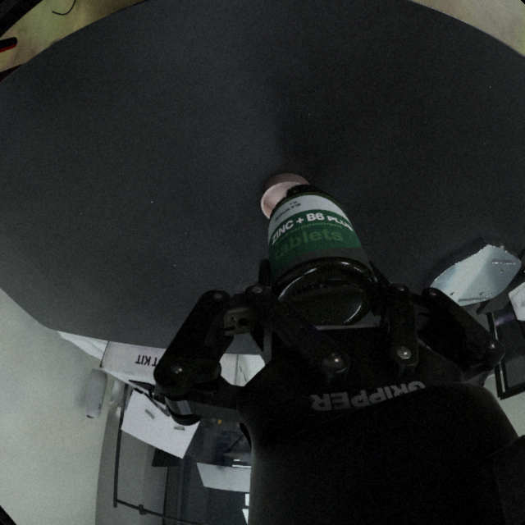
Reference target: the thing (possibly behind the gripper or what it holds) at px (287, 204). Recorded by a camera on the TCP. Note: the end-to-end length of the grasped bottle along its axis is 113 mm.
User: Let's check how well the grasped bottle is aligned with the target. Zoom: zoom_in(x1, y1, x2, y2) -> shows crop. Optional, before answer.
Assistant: zoom_in(110, 110, 420, 420)
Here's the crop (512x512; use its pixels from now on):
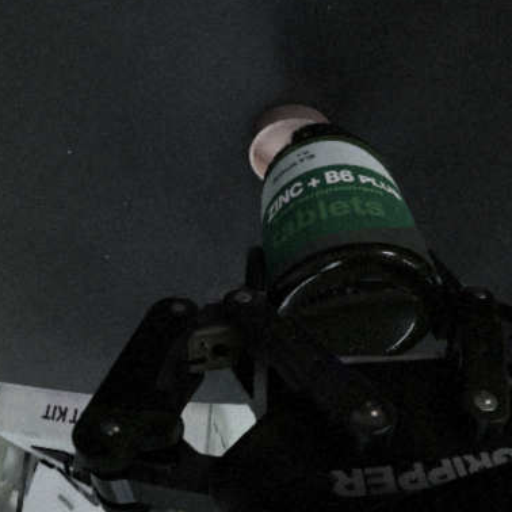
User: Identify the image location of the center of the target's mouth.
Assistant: (293, 156)
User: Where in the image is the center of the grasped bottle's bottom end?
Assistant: (320, 162)
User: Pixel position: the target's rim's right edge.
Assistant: (334, 152)
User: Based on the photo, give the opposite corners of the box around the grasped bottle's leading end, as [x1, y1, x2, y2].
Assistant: [276, 122, 362, 199]
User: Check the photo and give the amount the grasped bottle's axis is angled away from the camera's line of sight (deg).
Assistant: 29
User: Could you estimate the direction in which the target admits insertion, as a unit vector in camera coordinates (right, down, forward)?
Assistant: [0.04, -0.76, 0.65]
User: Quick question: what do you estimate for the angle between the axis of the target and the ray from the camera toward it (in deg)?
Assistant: 37
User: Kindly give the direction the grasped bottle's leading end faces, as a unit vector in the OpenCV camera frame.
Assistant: [0.02, -0.65, 0.76]
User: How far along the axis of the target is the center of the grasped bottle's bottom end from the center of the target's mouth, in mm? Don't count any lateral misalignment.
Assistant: 21 mm
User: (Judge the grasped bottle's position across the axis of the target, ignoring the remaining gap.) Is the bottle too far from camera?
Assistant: No
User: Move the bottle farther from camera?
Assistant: Yes
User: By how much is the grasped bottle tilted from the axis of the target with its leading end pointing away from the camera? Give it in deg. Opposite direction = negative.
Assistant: 9
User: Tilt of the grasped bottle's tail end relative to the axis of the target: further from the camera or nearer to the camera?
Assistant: Nearer
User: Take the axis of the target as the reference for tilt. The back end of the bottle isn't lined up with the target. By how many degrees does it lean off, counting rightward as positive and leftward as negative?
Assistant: +2°
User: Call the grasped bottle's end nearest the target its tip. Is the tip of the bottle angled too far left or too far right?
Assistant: Too far left
